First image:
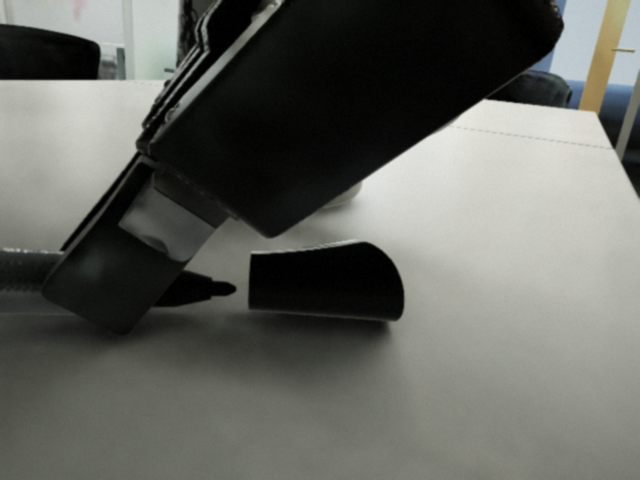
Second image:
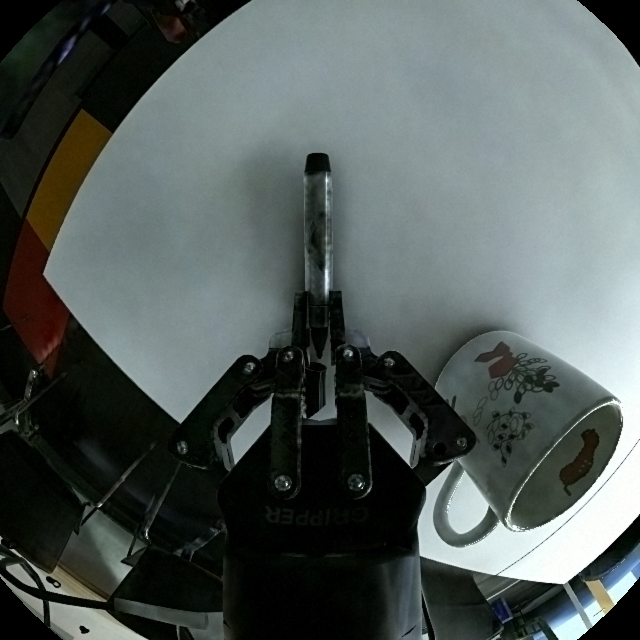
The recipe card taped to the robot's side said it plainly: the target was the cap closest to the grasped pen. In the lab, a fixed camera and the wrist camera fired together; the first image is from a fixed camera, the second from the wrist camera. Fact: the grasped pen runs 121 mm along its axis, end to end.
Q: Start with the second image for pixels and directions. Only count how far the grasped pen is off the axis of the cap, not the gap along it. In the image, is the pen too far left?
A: No
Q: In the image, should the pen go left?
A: Yes
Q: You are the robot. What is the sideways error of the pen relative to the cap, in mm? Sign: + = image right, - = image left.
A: +2.1 mm
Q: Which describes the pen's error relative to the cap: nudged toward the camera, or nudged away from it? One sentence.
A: It's nudged away from the camera.
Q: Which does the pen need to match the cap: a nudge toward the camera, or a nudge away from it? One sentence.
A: It needs a nudge toward the camera.
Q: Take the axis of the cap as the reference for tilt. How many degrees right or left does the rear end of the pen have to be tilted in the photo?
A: 10.7° right.
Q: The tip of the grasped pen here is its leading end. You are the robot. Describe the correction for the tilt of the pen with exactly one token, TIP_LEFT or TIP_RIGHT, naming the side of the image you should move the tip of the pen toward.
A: TIP_LEFT
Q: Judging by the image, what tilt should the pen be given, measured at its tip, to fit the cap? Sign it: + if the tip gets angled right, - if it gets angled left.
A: -10.7°
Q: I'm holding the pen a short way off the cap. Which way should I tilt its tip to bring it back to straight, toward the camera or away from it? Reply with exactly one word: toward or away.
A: toward
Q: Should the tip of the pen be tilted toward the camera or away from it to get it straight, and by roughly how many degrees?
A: Toward the camera, 6.9°
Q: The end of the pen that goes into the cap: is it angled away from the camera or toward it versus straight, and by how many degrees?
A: Away from the camera, 6.9°
